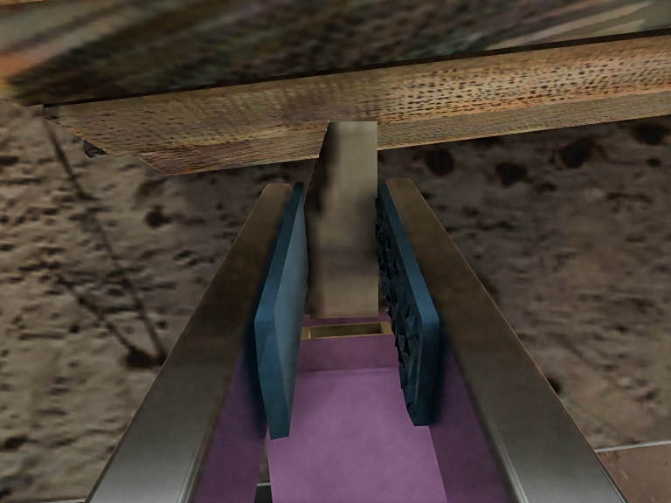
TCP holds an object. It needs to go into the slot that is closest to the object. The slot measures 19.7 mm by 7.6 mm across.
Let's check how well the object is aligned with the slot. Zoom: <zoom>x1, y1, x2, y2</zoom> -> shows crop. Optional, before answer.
<zoom>190, 90, 510, 410</zoom>
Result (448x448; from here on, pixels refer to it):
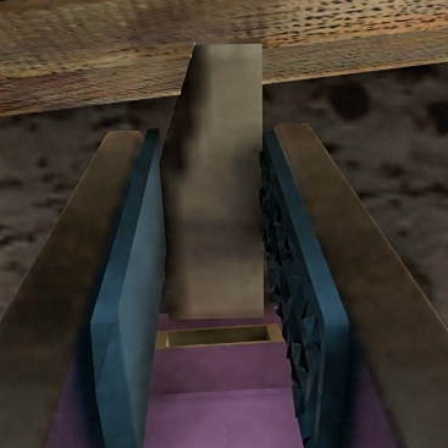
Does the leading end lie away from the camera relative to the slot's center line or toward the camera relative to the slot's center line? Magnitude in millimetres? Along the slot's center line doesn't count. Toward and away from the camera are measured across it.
1 mm away
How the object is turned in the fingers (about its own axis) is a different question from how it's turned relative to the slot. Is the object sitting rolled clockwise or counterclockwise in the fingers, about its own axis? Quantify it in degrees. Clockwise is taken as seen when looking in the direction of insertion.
1° clockwise
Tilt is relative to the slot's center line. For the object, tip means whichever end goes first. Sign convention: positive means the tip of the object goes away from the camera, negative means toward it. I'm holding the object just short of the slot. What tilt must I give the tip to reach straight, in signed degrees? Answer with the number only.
-17
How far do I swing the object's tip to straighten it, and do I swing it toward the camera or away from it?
17°, toward the camera
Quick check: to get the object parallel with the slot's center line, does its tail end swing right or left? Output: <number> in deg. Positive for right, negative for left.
-1
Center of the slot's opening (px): [217, 335]
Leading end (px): [215, 309]
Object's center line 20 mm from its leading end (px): [211, 216]
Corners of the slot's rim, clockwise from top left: [168, 331], [266, 325], [271, 340], [165, 346]
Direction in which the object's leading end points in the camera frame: [0.05, 0.89, 0.46]
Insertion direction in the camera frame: [0.07, 0.98, 0.17]
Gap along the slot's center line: 5 mm
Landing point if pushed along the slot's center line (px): [217, 334]
